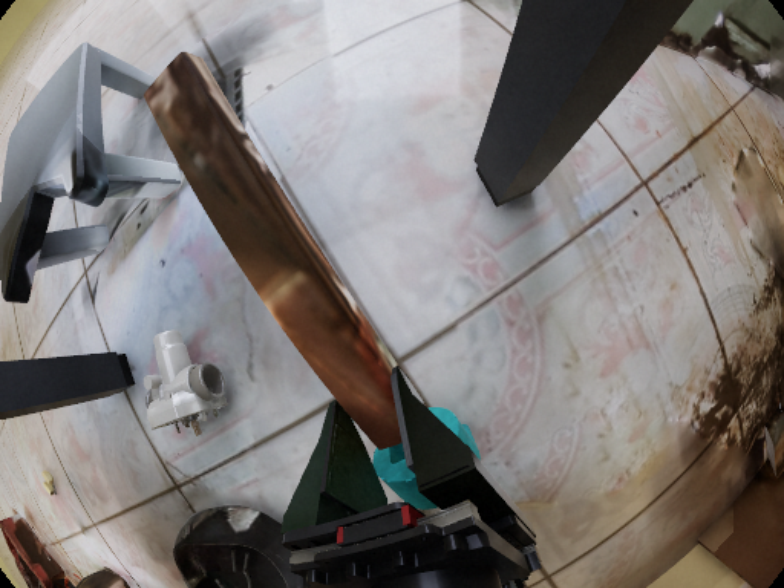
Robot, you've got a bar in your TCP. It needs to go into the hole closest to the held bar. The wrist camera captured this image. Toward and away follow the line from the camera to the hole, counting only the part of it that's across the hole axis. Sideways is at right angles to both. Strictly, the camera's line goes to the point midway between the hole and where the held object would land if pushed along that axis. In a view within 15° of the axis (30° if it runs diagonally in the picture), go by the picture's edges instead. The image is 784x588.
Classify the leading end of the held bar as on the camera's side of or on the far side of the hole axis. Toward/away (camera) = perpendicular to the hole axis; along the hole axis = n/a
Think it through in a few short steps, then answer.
Leading end at (404, 430), hole at (413, 441)
Gap along the axis ≈ 17.0 mm
Pushed straight in, it lands at (418, 446)
Its miss has a component of 6.6 px towards the camera
Scale that way ≈ 0.92 px/mm
Offset = 6.6 / 0.92 = 7.2 mm
So: camera's side
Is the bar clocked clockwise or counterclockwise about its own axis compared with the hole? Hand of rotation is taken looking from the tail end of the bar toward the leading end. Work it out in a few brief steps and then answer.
Across its leading end, its midline runs from (379, 438) to (430, 420)
Matched to the hole, that would run from (379, 442) to (429, 416)
So it's rolled about 12° clockwise
So: clockwise
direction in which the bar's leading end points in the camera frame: [0.52, 0.82, 0.25]
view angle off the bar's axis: 55°
